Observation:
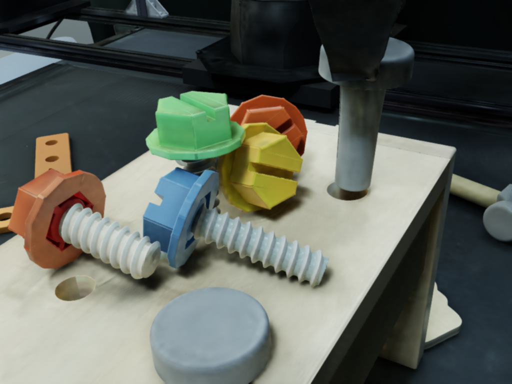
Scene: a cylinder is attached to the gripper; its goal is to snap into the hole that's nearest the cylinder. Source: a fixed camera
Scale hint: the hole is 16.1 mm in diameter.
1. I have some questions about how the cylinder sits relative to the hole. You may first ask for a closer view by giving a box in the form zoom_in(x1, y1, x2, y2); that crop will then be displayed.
zoom_in(240, 40, 450, 250)
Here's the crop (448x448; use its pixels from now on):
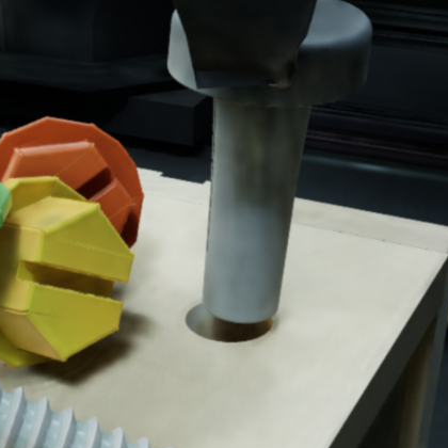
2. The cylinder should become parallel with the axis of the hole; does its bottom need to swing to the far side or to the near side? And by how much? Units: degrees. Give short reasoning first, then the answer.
If it were straight, the cylinder would be seen about 60° from end-on
It's seen about 60° from end-on
Its top leans 60 - 60 = 0°
Answer: 0°
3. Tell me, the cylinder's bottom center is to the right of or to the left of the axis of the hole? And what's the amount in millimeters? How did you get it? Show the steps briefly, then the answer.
Bottom at [239, 304], hole at [228, 319]
Gap along the axis ≈ 3.4 mm
Pushed straight in, it lands at [239, 320]
Its miss has a component of 10.4 px right
Scale that way ≈ 5.42 px/mm
Offset = 10.4 / 5.42 = 1.9 mm
Answer: 1.9 mm right
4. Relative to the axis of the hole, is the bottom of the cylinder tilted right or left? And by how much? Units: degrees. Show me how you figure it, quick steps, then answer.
Bottom at [239, 304]
30 mm back along its center line: [256, 155]
If it were straight, that would be at [247, 154]
The difference has a component of 8.9 px right
At about 5.86 px/mm, that's 8.9 / 5.86 = 1.5 mm
Its top leans asin(1.5 / 30) = 3° that way, so its bottom points left
Answer: 3° left
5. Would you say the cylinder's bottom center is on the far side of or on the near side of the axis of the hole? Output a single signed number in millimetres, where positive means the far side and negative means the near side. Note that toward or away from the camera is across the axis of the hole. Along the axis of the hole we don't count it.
-0.3
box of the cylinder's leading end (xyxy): [201, 286, 278, 324]
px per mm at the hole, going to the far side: 2.7
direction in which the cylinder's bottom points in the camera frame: [-0.01, 0.85, 0.52]
